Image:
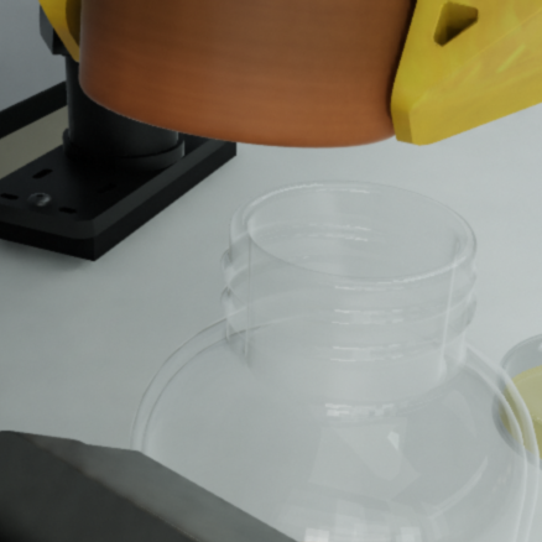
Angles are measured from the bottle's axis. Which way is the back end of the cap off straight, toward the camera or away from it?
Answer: Away from the camera, by 7°.
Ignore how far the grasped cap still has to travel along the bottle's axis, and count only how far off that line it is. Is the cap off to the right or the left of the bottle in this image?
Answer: The left
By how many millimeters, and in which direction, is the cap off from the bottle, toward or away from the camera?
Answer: 22.2 mm away from the camera
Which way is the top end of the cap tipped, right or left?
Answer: It's tipped right.
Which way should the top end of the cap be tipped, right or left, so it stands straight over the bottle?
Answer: It should be tipped left.
